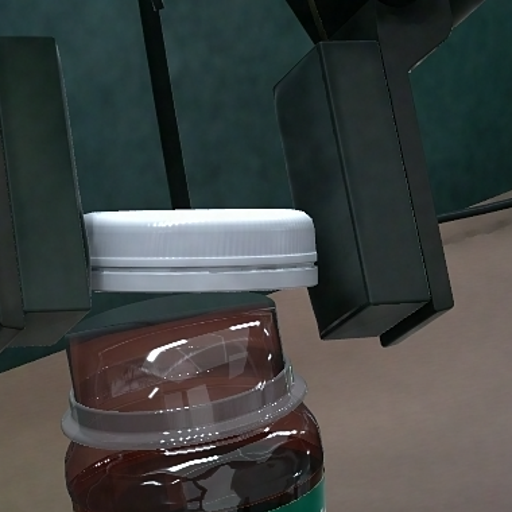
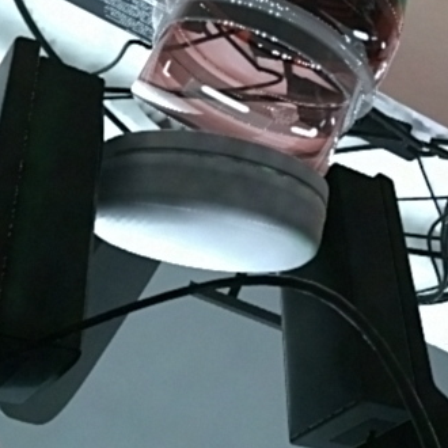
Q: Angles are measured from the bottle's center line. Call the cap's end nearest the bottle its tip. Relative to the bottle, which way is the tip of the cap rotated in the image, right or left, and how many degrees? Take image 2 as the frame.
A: Left, 13.6 degrees

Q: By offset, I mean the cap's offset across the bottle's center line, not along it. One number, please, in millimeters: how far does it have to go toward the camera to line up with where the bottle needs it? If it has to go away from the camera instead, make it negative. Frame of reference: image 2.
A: +6.5 mm

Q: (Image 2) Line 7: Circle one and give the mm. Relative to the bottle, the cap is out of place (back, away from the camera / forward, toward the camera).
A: Back, away from the camera, 6.5 mm

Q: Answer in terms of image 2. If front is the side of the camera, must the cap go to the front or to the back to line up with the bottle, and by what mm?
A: To the front, 6.5 mm.
